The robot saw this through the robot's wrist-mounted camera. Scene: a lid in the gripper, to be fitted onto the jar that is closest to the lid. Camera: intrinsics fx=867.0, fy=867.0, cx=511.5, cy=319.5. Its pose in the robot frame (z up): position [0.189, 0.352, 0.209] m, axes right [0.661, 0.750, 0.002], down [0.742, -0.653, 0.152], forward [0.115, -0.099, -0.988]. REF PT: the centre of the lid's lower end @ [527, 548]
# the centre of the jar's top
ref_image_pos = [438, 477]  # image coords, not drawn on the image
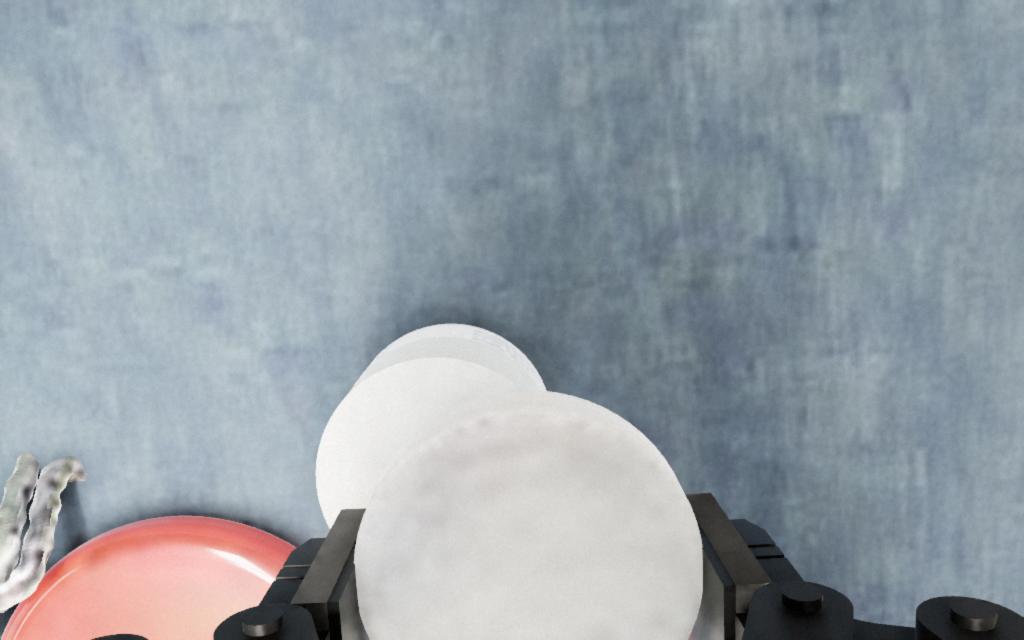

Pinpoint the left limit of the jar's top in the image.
[315, 465]
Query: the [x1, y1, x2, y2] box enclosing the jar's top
[315, 356, 561, 593]
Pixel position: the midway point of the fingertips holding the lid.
[529, 561]
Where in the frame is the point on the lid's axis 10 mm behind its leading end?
[528, 577]
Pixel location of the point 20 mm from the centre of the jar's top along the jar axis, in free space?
[428, 516]
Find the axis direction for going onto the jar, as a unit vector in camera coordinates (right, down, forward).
[0.00, -0.15, 0.99]
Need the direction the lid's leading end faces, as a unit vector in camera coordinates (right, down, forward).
[0.00, -0.18, 0.98]
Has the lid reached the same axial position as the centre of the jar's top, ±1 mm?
no
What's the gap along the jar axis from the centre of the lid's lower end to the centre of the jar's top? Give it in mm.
33.2 mm
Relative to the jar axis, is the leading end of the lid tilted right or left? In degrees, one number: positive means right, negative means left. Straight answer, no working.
0
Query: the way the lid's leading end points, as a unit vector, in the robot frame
[-0.02, 0.02, -1.00]
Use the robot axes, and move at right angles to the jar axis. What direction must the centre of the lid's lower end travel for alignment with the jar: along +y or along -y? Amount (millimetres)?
12.6 mm -y
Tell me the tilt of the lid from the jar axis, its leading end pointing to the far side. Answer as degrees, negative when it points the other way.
-1
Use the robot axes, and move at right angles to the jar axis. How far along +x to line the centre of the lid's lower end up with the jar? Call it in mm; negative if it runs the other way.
-11.3
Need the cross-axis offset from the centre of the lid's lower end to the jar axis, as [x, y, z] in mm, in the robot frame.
[-11.3, -12.6, 0.0]
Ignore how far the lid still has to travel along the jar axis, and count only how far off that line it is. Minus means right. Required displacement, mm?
16.8 mm
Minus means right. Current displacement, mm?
-16.8 mm
